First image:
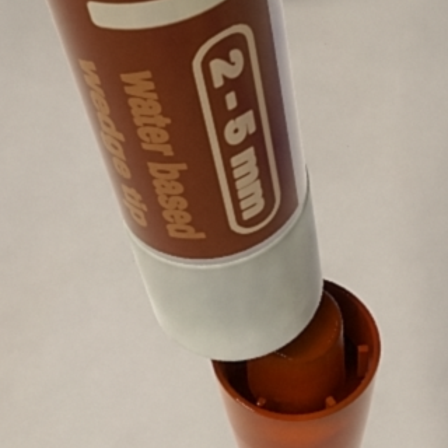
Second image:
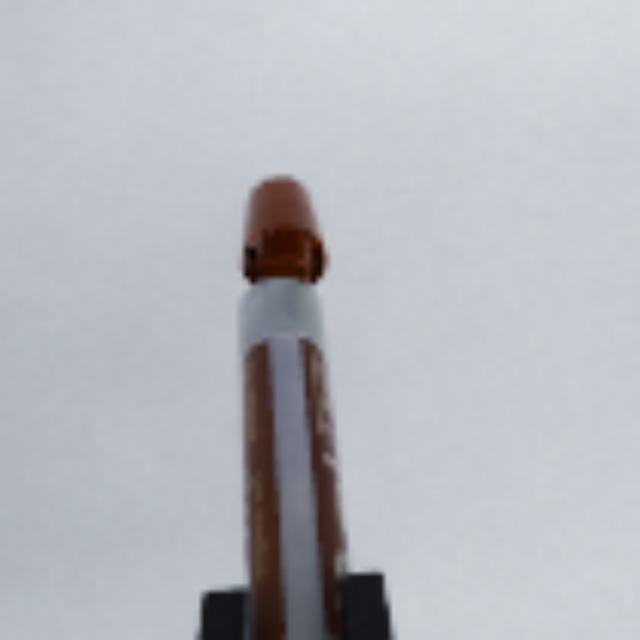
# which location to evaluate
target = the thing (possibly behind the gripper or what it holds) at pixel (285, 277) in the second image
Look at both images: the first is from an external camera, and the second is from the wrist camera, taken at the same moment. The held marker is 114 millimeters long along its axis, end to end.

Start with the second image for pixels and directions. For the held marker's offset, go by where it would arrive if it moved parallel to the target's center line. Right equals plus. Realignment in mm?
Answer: 1.7 mm
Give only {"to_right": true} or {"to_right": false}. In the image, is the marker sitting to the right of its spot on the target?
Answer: {"to_right": false}
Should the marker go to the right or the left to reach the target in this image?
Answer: The right
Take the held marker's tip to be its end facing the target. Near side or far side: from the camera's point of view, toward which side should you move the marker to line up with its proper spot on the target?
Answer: Near side
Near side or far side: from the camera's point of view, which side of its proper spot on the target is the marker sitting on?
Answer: Far side
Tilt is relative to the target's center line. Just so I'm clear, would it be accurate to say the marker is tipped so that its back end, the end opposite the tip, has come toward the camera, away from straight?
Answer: No
